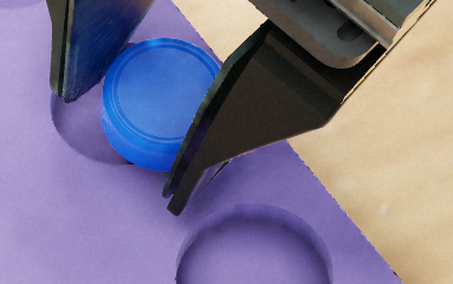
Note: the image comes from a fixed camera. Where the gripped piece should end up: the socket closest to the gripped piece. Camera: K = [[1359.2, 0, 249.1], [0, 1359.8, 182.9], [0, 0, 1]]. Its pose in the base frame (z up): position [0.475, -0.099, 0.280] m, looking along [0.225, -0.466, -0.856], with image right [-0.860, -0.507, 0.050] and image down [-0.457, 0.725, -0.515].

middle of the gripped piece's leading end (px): (163, 113)
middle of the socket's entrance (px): (124, 102)
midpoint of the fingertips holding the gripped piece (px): (162, 107)
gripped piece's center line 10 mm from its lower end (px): (166, 95)
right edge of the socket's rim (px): (198, 100)
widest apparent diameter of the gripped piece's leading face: 126 px
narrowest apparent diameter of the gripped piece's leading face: 113 px
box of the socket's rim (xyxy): [50, 42, 198, 164]
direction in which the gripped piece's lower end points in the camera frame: [-0.13, 0.37, 0.92]
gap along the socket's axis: 3.4 mm
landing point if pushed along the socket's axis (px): (163, 121)
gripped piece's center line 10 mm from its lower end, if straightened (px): (163, 89)
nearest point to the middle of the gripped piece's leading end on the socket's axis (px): (124, 94)

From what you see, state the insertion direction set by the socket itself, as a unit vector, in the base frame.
[0.00, 0.00, -1.00]

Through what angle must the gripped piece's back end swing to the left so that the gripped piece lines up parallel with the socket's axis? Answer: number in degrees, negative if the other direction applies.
+4.1

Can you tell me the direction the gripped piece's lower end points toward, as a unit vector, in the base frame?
[0.15, -0.09, -0.98]

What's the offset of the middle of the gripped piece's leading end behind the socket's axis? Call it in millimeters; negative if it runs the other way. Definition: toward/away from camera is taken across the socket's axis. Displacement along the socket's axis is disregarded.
-5.9

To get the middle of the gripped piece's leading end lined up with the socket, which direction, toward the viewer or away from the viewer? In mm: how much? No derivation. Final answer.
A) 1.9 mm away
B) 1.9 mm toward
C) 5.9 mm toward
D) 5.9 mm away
D

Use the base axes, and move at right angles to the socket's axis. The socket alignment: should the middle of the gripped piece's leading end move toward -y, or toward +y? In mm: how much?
0.4 mm +y

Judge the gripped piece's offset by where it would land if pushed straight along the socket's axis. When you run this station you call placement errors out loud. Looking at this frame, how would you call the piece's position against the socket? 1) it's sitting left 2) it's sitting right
2

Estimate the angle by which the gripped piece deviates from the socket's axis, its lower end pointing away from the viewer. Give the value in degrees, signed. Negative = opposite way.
+9.3

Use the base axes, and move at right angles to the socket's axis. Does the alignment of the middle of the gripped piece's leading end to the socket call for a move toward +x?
yes

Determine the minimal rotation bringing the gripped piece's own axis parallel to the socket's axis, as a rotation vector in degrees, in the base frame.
[5, 9, 0]
